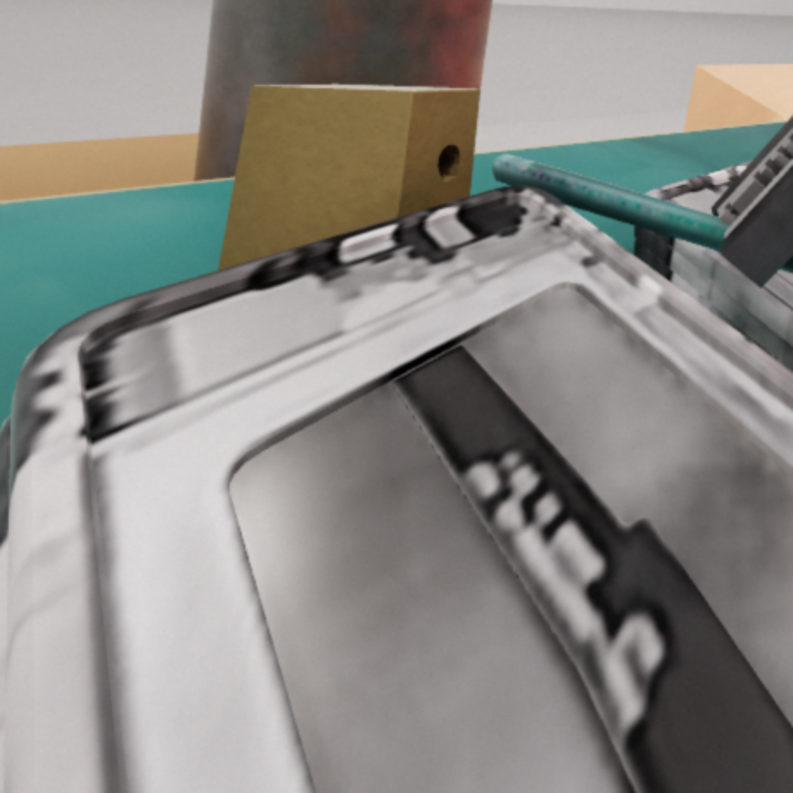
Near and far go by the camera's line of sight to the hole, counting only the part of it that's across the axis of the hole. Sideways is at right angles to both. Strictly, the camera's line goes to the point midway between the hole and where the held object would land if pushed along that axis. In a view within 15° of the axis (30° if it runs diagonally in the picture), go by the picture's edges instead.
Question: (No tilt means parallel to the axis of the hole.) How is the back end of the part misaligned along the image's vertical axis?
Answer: Tilted down
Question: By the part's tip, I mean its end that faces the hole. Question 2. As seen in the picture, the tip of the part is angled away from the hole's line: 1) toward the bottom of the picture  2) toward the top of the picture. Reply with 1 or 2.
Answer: 2
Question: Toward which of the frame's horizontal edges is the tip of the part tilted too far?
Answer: Toward the top edge
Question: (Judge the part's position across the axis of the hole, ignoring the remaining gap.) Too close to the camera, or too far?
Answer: Too far.
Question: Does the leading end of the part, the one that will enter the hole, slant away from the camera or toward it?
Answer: toward
